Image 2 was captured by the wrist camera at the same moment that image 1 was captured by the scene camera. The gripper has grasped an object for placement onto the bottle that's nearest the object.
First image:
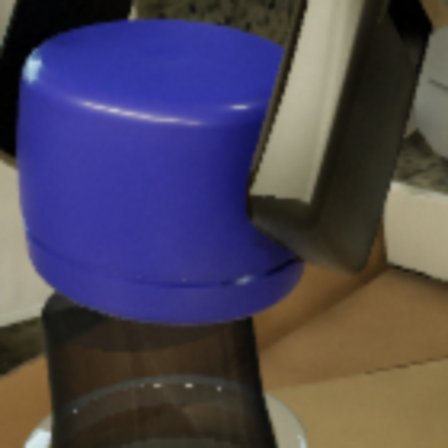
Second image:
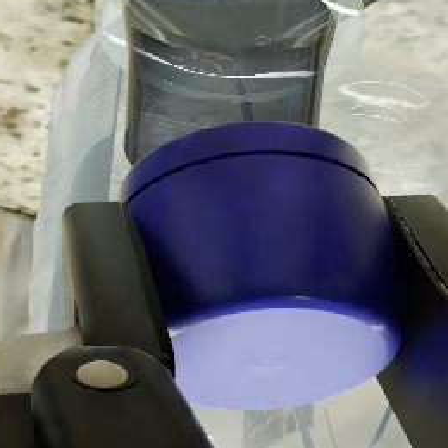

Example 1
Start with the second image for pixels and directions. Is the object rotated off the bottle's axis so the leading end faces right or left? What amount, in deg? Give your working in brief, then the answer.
Leading end at (242, 188)
20 mm back along its center line: (264, 347)
If it were straight, that would be at (233, 348)
The difference has a component of 30.1 px right
At about 9.5 px/mm, that's 30.1 / 9.5 = 3.2 mm
Its back end leans asin(3.2 / 20) = 9° that way, so its leading end points left
Answer: 9° left
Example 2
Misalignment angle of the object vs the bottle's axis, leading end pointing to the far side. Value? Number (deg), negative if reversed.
1
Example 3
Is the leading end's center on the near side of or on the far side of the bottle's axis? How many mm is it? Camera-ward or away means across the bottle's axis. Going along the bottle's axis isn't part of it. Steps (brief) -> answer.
The second image: leading end at (242, 188), bottle at (218, 152)
The first image: leading end at (165, 259), bottle at (144, 301)
Let g be the gap along the axis, d the offset away from the second image's camera, and s the offset to the right in the second image
s ≈ 2.9 mm
In the second image it looks 3.9 mm out along the axis: 0.85 g + 0.53 d - 0.01 s = 3.9
In the first image it looks 4.0 mm out along the axis: 0.9 g - 0.38 d - 0.2 s = 4.0
Solving: g = 4.9 mm, d = -0.4 mm
Answer: 0.4 mm to the near side
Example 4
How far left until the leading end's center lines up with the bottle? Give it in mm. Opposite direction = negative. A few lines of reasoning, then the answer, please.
Leading end at (242, 188), bottle at (218, 152)
Gap along the axis ≈ 4.9 mm
Pushed straight on, it lands at (244, 152)
Its miss has a component of 25.5 px right
Scale that way ≈ 8.68 px/mm
Offset = 25.5 / 8.68 = 2.9 mm
Answer: 2.9
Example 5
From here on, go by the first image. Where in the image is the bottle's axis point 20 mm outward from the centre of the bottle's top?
(116, 121)
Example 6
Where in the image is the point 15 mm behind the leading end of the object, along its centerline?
(168, 122)
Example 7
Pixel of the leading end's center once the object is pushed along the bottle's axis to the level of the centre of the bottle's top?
(171, 302)
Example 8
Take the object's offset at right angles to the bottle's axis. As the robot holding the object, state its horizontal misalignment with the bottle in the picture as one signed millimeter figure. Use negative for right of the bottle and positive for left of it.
-2.8 mm
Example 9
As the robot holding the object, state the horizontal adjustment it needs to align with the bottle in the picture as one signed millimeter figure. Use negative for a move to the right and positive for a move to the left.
+2.8 mm
